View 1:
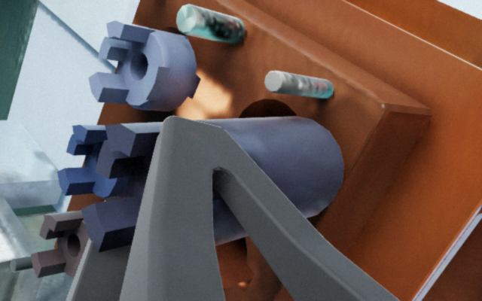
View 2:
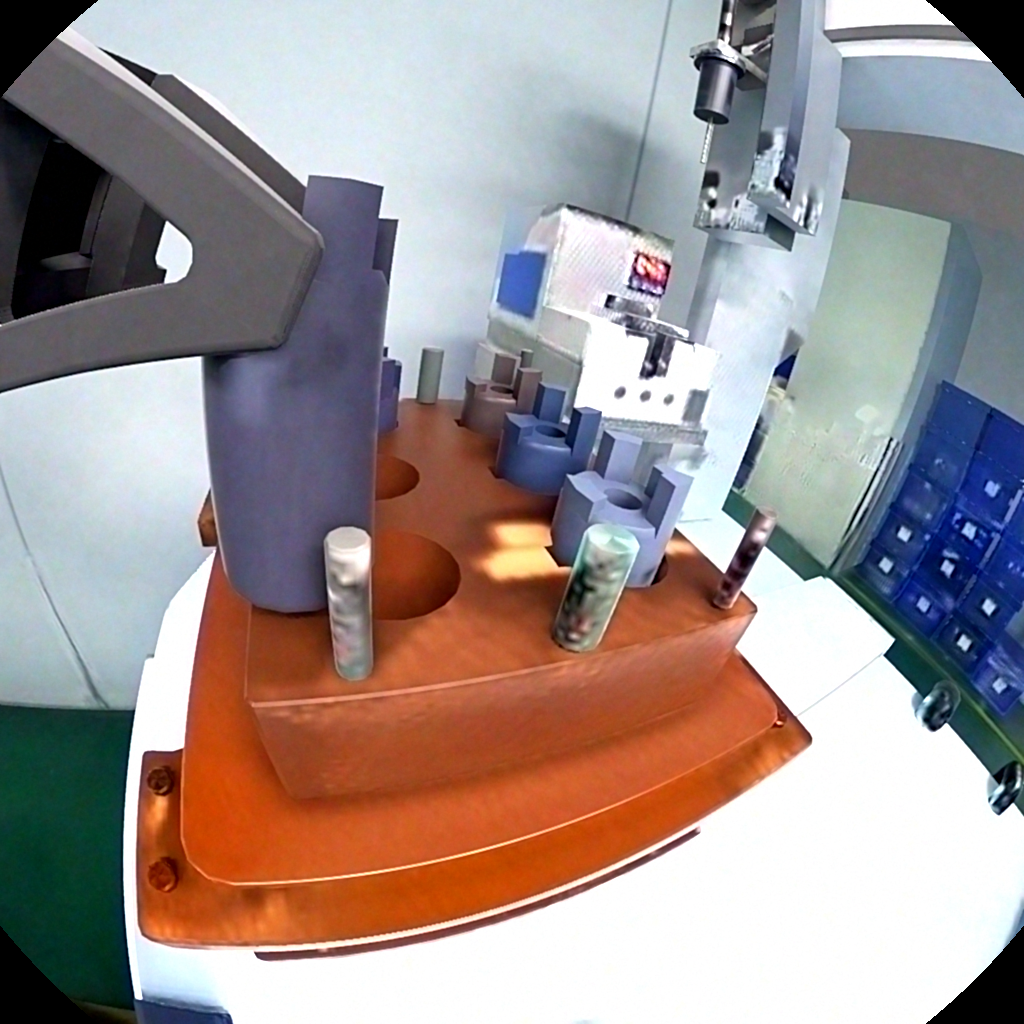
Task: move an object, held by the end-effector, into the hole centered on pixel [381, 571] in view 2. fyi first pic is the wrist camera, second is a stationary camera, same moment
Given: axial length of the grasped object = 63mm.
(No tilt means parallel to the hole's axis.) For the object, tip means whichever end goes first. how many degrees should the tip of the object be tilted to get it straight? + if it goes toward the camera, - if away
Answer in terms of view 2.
-4°
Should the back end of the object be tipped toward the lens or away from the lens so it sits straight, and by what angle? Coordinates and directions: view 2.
Toward the lens, 4°
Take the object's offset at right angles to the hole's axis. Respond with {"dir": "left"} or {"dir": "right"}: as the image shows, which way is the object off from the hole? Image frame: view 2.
{"dir": "left"}
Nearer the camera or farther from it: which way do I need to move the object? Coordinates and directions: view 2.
Farther from it.
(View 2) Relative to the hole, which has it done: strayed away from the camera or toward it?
toward
